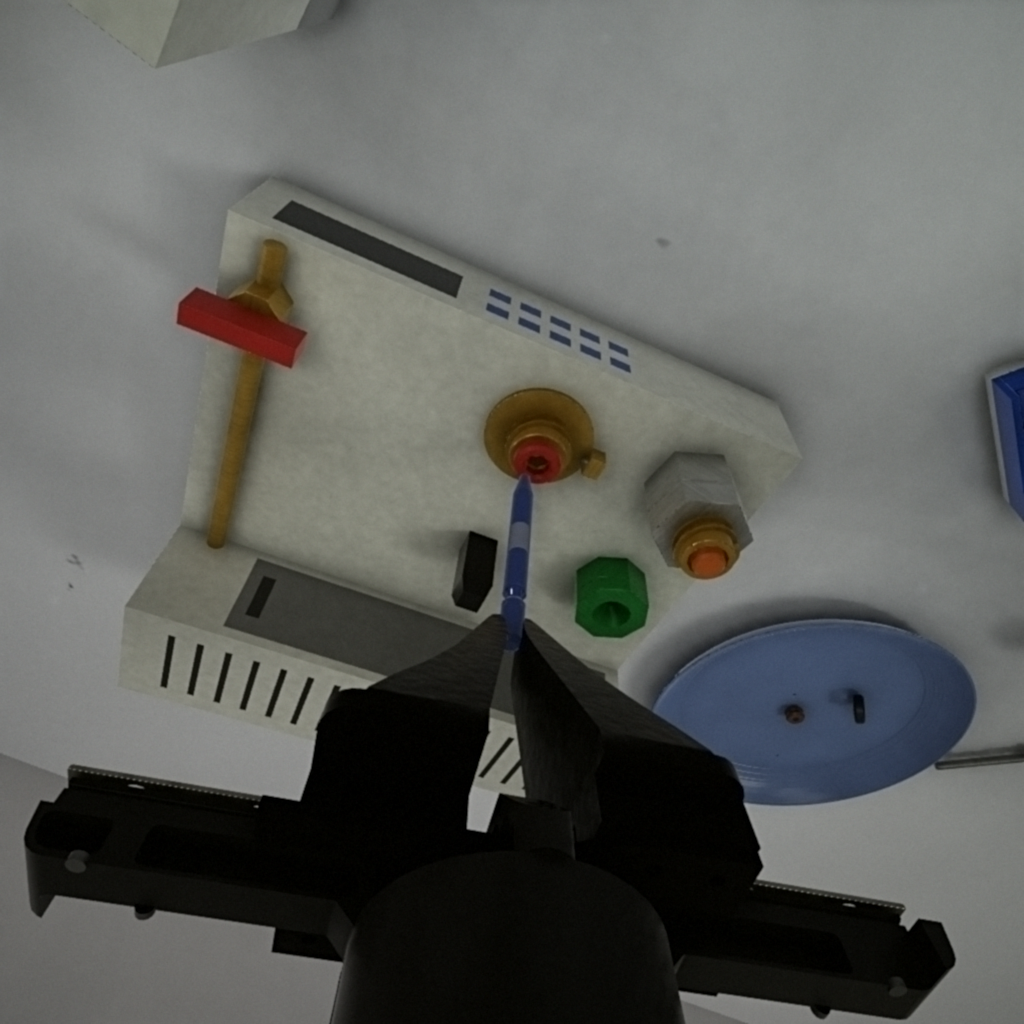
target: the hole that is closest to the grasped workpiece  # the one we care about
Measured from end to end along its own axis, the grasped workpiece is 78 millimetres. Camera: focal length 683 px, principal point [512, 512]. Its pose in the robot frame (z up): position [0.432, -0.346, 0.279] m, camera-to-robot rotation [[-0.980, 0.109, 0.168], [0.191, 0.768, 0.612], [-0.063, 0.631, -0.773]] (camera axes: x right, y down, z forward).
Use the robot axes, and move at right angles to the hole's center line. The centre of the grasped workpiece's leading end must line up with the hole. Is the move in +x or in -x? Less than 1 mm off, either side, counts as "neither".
-x
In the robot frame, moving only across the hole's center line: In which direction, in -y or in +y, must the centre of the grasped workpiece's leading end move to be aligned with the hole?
-y
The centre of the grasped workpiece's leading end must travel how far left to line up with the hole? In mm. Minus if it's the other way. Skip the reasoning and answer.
-4.3
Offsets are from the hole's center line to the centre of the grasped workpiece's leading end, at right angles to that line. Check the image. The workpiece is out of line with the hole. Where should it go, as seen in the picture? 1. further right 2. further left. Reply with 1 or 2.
1
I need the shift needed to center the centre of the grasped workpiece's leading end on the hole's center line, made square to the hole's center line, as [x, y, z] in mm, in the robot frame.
[-4.9, -2.2, 0.0]
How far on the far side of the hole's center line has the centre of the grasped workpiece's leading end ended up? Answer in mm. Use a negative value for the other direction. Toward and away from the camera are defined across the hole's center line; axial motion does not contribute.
3.2
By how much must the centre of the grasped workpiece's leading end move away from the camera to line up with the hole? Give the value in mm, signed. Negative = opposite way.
-3.2
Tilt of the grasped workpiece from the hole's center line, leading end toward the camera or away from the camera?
toward
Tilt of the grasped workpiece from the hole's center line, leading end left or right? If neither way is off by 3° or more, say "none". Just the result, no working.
none
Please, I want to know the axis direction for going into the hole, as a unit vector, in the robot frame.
[0.00, 0.00, -1.00]
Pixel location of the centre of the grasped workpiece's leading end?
[524, 476]
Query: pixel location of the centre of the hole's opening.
[536, 467]
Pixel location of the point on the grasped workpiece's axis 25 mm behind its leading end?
[520, 522]
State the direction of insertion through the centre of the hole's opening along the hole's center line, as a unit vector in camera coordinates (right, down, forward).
[0.06, -0.63, 0.77]
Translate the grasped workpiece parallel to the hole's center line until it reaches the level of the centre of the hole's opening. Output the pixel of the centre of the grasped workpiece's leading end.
[525, 473]
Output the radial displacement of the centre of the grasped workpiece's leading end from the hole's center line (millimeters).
5.4
